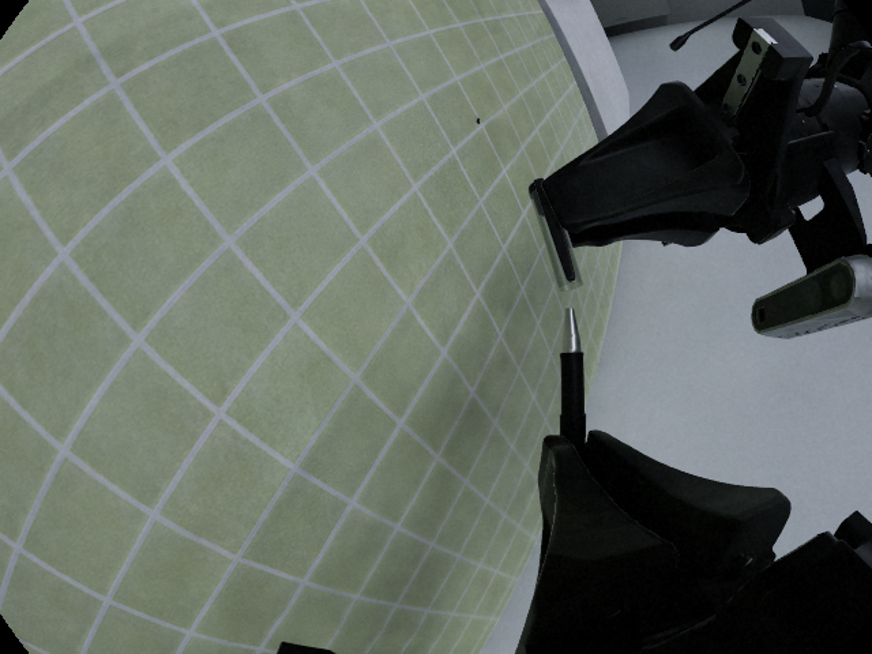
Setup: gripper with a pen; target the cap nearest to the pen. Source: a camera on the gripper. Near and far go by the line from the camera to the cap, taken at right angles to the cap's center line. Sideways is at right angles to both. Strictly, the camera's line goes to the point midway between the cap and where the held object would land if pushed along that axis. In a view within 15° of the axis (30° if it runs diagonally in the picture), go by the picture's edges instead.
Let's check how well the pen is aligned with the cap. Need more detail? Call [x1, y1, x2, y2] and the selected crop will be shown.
[510, 250, 660, 400]
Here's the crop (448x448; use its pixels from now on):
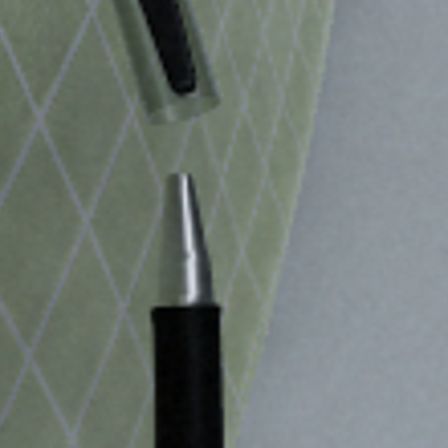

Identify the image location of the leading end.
(178,174)

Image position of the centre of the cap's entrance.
(183,111)

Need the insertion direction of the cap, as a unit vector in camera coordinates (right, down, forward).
[-0.17, -0.96, 0.22]

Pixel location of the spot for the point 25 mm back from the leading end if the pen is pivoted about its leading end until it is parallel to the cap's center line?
(228,383)

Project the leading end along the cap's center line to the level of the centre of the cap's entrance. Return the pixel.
(161,113)

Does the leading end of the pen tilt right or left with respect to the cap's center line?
right

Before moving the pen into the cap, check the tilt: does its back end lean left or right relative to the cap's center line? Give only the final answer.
left

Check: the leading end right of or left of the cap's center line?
left

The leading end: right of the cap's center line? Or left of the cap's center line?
left

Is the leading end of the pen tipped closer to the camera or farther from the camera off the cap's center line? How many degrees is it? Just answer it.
closer, 2.9°
